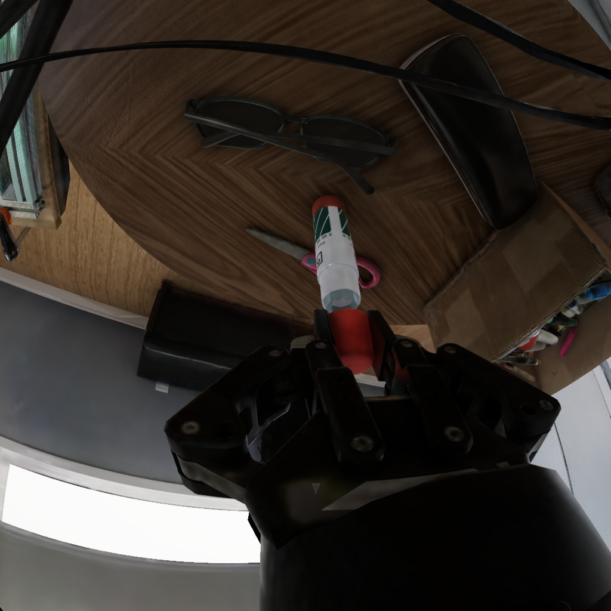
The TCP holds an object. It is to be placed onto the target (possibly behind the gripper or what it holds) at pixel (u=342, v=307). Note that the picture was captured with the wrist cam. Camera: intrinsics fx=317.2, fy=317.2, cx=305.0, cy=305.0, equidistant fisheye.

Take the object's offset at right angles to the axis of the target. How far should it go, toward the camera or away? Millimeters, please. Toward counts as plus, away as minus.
-2.6 mm
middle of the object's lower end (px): (345, 322)
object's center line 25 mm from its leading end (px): (350, 362)
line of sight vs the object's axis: 55°
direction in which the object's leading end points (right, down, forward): [-0.03, -0.78, 0.63]
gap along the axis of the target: 12.9 mm
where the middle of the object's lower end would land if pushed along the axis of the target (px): (342, 304)
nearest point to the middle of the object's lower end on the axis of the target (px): (344, 325)
